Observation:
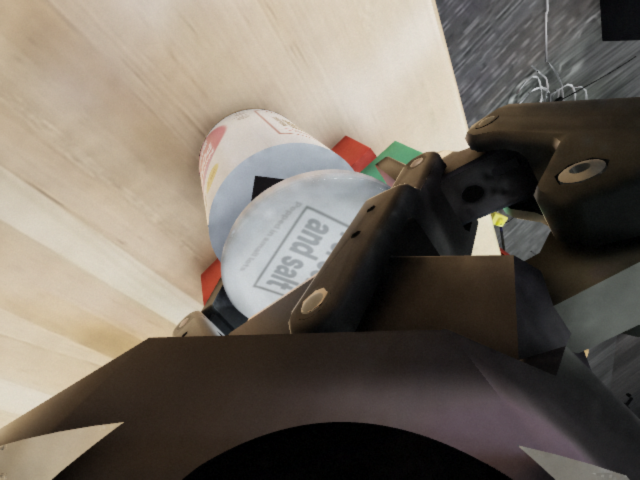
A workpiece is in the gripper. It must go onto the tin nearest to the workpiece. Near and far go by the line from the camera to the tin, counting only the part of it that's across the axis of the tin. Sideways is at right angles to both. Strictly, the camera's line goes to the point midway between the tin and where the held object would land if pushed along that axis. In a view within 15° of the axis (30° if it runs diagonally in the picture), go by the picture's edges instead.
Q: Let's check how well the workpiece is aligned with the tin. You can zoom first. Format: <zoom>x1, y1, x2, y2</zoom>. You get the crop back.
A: <zoom>110, 120, 430, 440</zoom>
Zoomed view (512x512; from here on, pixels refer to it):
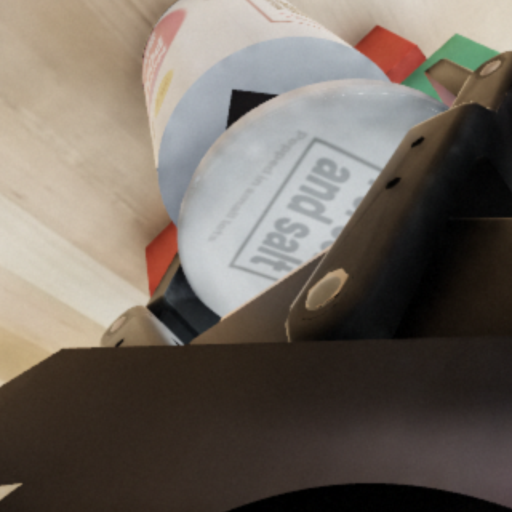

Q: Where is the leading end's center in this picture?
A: (342, 223)

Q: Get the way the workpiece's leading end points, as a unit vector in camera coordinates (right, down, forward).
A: [-0.18, -0.55, 0.81]

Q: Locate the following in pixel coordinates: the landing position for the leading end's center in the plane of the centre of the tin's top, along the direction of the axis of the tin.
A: (309, 175)

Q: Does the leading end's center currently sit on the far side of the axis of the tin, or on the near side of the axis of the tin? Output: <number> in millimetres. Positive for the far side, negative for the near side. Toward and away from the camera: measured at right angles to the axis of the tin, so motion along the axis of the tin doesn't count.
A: 6

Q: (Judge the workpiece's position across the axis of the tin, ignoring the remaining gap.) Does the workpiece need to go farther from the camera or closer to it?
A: Closer to the camera, by 6 mm.

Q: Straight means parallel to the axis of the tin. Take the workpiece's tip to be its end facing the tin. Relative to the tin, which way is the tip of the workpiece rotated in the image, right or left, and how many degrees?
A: Right, 11 degrees
